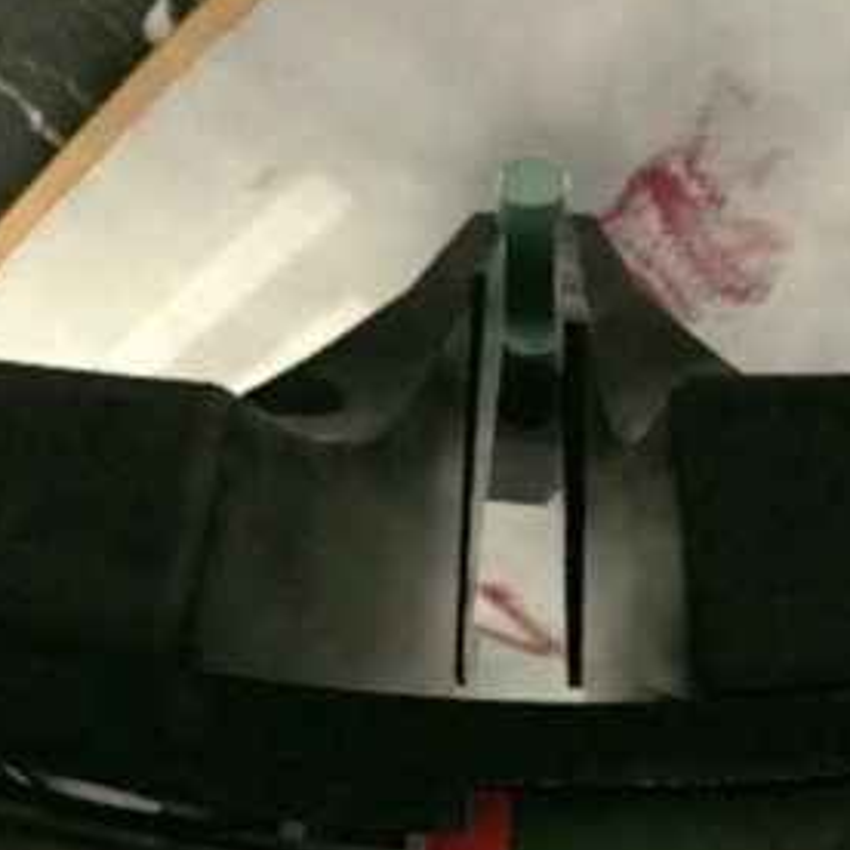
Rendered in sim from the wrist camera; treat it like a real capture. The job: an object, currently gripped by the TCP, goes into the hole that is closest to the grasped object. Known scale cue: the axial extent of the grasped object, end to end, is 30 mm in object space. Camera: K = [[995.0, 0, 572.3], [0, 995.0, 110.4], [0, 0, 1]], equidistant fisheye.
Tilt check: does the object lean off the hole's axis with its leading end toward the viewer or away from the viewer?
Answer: Toward
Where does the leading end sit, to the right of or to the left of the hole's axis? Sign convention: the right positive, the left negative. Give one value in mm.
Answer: -0.4
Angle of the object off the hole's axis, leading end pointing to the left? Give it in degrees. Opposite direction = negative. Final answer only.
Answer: -5.0
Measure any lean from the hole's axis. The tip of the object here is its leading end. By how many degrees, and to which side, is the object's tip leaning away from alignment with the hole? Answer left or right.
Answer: 5.0 degrees, right
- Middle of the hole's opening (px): (527, 392)
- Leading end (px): (533, 329)
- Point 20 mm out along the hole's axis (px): (534, 332)
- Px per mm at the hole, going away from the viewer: 4.8
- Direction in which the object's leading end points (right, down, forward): [-0.02, 0.85, 0.52]
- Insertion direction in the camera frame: [-0.10, 0.71, 0.70]
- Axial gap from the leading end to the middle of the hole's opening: 20.9 mm
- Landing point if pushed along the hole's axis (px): (525, 392)
